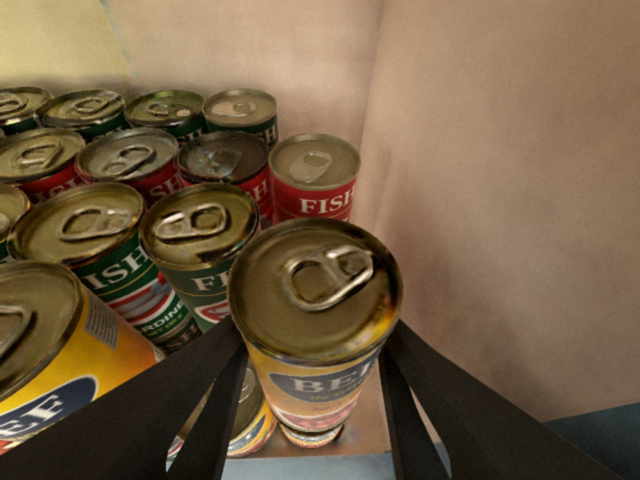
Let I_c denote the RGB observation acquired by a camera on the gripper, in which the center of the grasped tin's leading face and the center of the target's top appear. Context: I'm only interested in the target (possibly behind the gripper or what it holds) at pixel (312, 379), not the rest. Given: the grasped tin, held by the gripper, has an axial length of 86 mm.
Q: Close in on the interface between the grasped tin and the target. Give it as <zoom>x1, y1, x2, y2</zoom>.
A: <zoom>170, 190, 460, 480</zoom>
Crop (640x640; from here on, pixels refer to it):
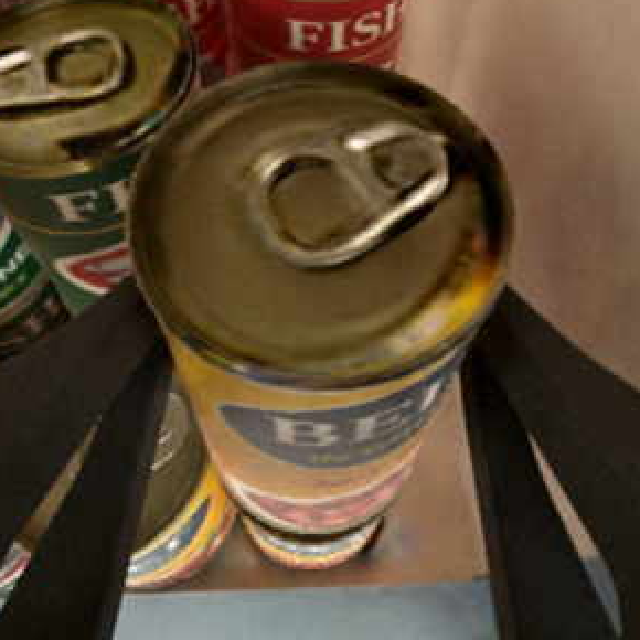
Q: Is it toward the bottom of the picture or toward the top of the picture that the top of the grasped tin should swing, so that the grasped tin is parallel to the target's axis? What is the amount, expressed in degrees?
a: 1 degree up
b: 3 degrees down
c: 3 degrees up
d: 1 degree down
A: b
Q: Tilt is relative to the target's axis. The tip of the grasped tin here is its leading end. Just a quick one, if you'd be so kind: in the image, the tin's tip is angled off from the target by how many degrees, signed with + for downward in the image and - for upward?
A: +3°
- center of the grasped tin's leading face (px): [315, 402]
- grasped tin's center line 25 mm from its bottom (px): [316, 361]
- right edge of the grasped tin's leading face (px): [425, 403]
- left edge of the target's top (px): [209, 418]
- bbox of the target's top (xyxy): [209, 317, 416, 544]
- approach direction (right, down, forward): [-0.03, 0.64, 0.77]
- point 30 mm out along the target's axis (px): [315, 383]
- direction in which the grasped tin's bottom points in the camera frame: [-0.03, 0.68, 0.73]
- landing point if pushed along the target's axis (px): [314, 418]
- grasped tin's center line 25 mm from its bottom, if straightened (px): [316, 368]
